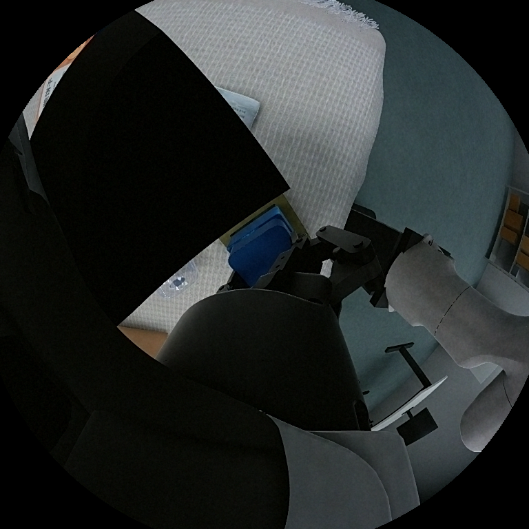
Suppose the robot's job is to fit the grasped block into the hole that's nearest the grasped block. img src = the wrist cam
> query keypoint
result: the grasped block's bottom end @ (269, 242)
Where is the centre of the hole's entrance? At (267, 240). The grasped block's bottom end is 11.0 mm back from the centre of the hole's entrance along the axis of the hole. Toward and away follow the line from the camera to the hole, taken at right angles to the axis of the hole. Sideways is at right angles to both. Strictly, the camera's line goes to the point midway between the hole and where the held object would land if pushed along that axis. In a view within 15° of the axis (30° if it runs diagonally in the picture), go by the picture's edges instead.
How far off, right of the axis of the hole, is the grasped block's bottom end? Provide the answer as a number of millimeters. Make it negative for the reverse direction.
+1.0
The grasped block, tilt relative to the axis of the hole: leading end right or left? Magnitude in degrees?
8° right
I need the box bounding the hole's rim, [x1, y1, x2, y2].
[229, 203, 301, 272]
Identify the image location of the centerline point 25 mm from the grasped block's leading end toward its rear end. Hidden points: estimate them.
(269, 251)
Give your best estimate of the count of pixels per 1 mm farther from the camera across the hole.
0.8
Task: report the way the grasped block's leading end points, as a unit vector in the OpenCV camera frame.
[0.00, -0.47, 0.88]
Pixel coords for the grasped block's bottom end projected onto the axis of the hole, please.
(268, 243)
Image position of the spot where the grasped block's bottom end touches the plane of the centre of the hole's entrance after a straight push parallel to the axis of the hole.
(267, 239)
